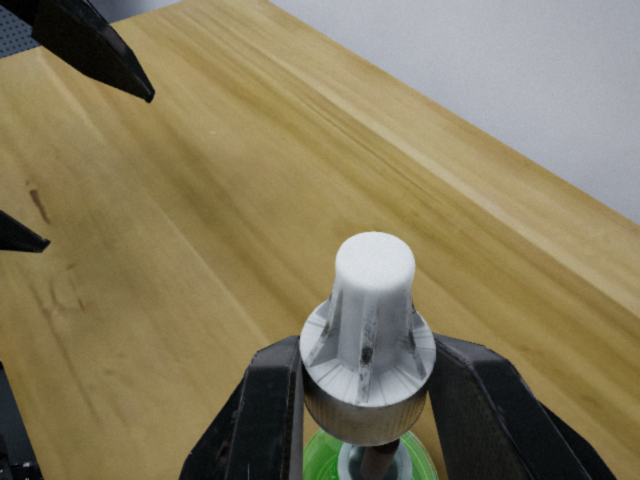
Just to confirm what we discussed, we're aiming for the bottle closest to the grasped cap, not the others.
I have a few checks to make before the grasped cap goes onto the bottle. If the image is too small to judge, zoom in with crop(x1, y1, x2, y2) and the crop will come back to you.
crop(250, 240, 490, 480)
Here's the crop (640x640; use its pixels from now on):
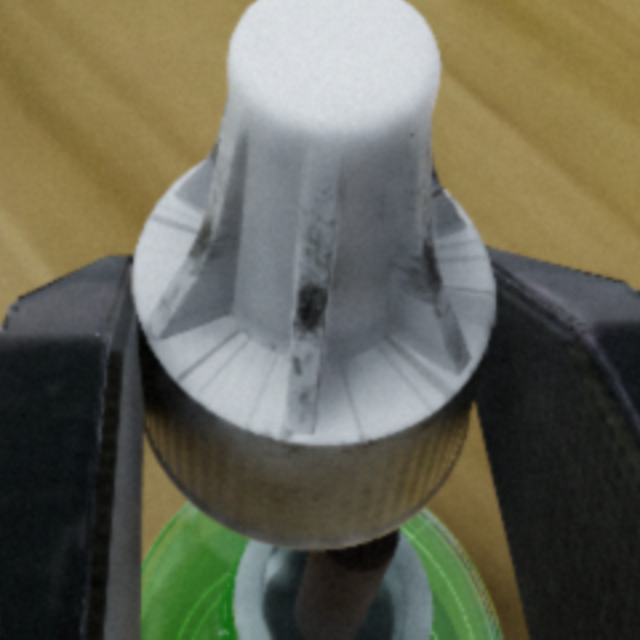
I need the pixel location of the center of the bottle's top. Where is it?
(359, 527)
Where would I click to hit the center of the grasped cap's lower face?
(301, 383)
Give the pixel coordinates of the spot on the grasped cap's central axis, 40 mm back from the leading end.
(332, 70)
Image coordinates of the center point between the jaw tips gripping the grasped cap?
(296, 274)
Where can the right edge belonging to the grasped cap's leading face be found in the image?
(466, 432)
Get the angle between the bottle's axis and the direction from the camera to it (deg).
17 degrees
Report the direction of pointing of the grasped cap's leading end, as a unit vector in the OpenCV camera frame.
[0.02, 0.72, 0.70]
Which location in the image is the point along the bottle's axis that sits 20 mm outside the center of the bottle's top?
(389, 445)
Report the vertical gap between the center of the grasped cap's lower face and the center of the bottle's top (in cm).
0.7 cm
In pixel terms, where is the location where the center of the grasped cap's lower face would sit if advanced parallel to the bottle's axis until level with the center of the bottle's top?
(296, 412)
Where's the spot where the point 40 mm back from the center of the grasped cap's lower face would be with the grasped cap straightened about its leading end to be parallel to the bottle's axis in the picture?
(349, 128)
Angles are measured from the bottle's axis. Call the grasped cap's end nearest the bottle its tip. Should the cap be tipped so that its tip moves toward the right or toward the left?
Its tip should move toward the left.
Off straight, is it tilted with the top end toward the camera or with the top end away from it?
Top away
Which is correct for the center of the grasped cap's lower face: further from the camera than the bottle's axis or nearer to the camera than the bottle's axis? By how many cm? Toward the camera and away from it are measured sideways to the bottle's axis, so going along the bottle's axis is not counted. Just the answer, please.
Further, 0.8 cm
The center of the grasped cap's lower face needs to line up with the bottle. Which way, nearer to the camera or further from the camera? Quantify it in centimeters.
Nearer, 0.8 cm
